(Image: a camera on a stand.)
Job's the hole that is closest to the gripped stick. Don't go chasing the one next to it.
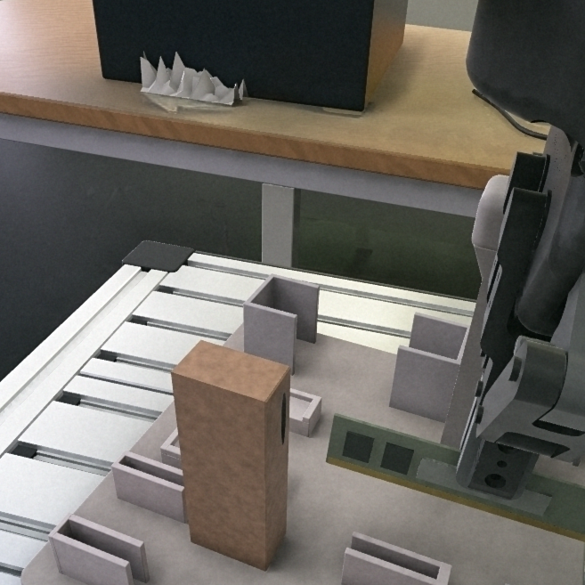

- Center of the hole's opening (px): (283, 419)
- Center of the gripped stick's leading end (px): (329, 438)
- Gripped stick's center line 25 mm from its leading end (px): (396, 458)
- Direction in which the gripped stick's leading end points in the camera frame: [-0.96, -0.26, 0.14]
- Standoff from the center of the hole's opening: 18 mm
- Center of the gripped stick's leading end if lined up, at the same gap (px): (329, 434)
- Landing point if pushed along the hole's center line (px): (285, 423)
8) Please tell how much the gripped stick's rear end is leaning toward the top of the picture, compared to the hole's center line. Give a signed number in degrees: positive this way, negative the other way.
1
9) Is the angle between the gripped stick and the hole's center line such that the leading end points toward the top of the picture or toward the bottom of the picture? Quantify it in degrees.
Down, 1°
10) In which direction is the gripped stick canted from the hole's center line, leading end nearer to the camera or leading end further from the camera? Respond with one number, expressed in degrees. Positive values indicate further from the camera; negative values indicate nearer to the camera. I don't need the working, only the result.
-6
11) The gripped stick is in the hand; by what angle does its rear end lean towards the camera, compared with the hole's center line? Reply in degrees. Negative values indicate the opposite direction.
-6
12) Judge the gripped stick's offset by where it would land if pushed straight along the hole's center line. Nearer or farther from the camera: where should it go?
nearer
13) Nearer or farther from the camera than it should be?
farther
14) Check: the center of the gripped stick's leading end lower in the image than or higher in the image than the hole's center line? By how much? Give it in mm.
Lower, 1 mm
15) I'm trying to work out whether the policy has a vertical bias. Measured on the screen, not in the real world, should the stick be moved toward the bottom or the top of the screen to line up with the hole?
Top
